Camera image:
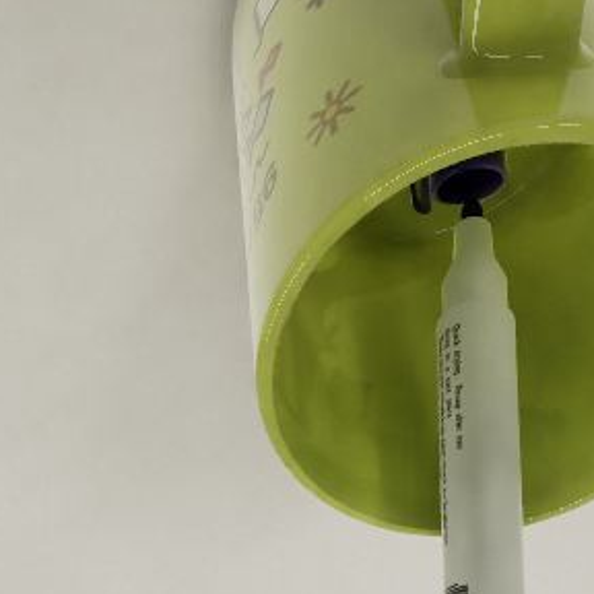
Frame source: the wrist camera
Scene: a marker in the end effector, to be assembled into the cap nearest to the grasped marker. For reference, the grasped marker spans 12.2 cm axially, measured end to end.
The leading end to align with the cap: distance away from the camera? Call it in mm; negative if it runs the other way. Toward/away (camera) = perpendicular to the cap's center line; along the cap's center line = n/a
0
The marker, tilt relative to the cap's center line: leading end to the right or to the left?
right
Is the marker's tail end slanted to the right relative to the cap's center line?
no
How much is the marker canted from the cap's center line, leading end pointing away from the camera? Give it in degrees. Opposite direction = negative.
17
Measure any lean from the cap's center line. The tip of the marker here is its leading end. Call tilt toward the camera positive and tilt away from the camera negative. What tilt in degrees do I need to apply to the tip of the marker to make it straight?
+17°
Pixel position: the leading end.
(471, 196)
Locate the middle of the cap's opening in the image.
(469, 186)
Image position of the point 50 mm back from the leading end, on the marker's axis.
(478, 428)
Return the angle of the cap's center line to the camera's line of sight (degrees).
65 degrees
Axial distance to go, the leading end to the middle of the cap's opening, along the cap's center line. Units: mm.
2 mm
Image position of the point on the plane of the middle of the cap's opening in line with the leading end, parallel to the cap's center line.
(470, 185)
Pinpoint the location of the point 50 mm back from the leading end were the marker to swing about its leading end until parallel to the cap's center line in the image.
(501, 453)
